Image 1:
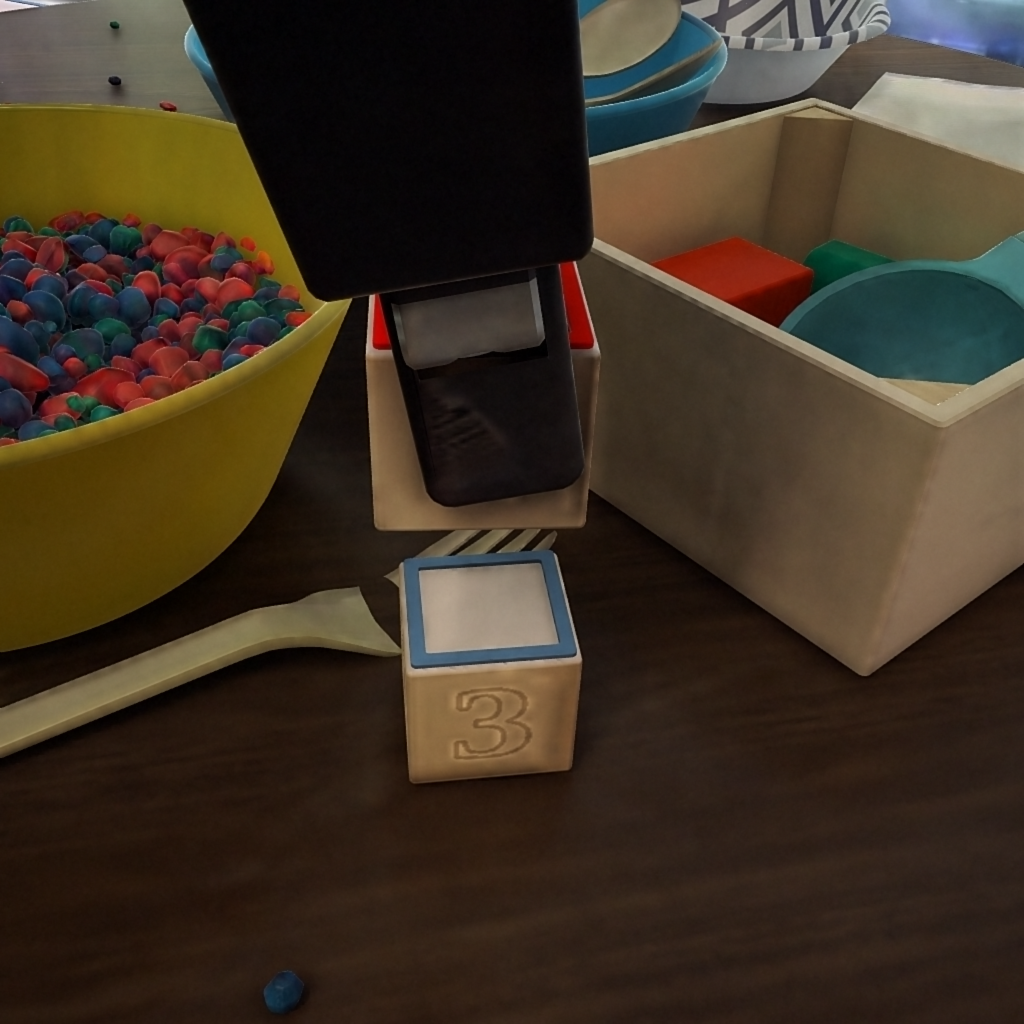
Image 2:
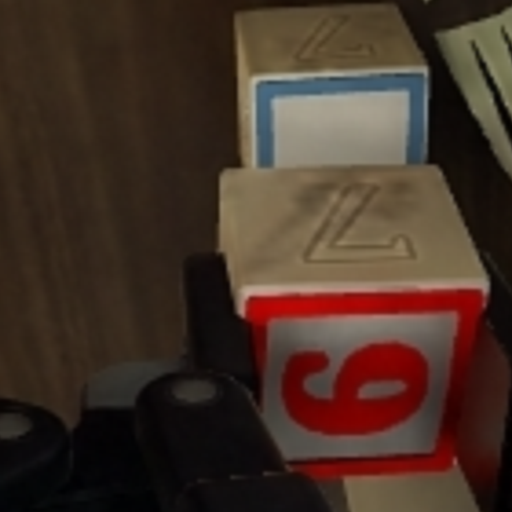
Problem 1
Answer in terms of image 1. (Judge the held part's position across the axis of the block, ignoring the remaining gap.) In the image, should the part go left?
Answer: No
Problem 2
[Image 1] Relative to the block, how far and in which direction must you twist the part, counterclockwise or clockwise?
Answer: Twist it 3.3° counterclockwise.
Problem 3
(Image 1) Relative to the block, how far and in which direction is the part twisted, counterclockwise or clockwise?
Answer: It's twisted 3.3° clockwise.
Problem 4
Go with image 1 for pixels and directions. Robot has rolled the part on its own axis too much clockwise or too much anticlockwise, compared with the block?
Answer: clockwise
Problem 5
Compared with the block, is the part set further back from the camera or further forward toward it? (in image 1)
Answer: Further forward
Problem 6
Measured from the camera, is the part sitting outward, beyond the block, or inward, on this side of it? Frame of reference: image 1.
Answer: Inward
